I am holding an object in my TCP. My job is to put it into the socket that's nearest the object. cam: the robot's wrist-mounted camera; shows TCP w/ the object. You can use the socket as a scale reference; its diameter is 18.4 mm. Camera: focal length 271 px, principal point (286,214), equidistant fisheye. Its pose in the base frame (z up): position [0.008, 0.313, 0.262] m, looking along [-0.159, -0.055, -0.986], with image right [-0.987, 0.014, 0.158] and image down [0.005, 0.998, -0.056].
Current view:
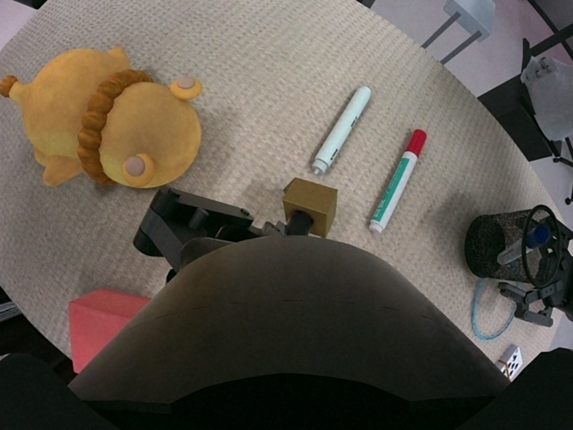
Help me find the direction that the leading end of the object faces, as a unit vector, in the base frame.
[-0.39, -0.54, -0.74]
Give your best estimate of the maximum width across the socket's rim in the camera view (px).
25
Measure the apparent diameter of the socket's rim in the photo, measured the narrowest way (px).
12
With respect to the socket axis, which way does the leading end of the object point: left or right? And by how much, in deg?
3° left
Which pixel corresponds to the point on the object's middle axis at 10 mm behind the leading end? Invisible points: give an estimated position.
(296,231)
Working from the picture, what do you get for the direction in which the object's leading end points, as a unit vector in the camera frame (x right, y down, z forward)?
[0.26, -0.50, 0.83]
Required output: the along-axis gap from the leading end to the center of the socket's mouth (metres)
0.0050
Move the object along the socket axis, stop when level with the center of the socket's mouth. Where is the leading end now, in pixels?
(302,218)
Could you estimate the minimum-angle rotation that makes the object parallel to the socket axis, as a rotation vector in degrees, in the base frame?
[-23, 14, 2]
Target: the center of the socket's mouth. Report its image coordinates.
(302,218)
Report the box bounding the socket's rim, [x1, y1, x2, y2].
[291, 209, 313, 225]
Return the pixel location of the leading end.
(299,223)
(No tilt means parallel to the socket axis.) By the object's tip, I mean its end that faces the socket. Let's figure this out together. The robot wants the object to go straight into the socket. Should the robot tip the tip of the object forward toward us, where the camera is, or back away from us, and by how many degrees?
Forward toward us, 27 degrees.
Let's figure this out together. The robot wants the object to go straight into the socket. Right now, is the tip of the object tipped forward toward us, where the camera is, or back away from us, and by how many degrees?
Back away from us, 27 degrees.
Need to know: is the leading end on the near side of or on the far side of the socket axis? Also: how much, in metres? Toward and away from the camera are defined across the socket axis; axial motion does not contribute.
0.0003 m to the far side
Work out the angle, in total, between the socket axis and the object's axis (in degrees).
27
